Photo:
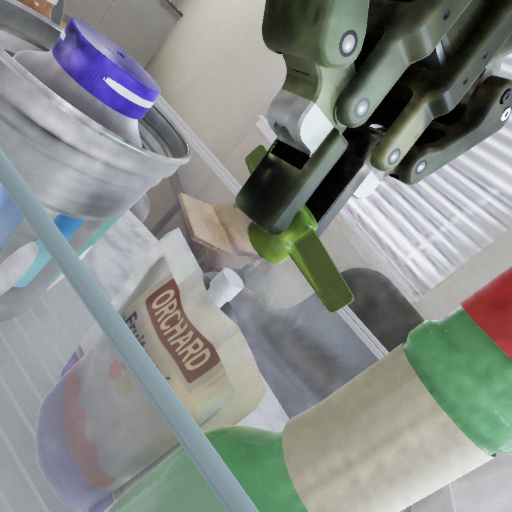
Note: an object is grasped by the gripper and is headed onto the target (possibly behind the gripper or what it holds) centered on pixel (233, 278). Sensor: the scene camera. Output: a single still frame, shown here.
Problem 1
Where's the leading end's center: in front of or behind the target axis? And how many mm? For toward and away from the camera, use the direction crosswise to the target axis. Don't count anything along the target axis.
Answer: Behind, 3.7 mm
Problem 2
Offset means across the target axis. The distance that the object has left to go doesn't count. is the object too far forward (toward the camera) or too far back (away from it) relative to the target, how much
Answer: too far back, 3.7 mm
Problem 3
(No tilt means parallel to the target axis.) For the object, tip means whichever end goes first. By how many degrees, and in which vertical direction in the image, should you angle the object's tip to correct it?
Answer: 7° down
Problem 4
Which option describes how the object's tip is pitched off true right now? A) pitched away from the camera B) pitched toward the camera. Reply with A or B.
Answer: A
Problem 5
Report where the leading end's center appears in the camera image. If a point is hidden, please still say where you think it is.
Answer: (260, 246)
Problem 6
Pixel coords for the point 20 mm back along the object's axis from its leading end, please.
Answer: (305, 212)
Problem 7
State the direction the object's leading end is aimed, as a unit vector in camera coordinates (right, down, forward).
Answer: [-0.74, 0.55, 0.39]
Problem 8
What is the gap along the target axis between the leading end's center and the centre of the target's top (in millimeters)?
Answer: 14.3 mm
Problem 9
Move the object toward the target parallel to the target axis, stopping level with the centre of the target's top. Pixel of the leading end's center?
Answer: (234, 272)
